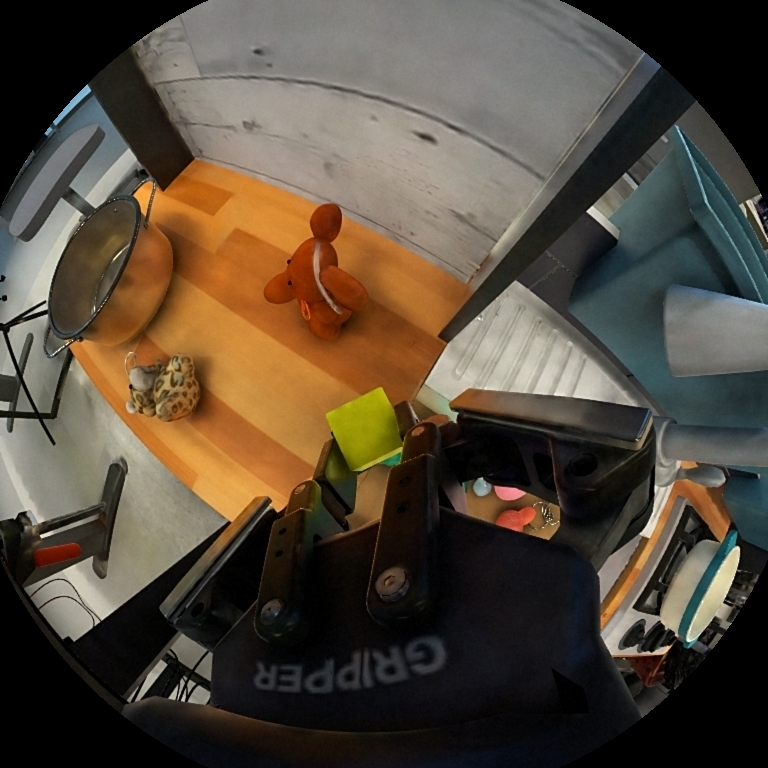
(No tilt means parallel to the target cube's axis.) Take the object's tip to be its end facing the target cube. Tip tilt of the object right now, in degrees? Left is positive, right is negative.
-7°
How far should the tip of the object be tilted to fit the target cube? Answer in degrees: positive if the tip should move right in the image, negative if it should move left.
-7°
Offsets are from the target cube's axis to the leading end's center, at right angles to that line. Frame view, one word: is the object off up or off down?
up
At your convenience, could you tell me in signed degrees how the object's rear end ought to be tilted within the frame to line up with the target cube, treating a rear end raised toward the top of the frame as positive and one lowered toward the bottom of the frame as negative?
-12°
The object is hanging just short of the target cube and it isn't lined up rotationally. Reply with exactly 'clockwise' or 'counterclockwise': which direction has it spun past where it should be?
clockwise
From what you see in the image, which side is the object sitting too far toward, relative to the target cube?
The right
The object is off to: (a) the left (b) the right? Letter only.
b
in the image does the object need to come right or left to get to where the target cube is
left
